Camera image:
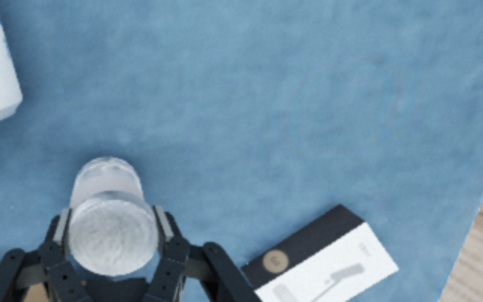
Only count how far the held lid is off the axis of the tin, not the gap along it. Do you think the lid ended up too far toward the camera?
No

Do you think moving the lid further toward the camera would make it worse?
No

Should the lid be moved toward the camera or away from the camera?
toward the camera

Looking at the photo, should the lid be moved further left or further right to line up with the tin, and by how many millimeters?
Further left, 4.2 mm

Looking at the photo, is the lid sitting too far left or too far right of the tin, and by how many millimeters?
Too far right, 4.2 mm
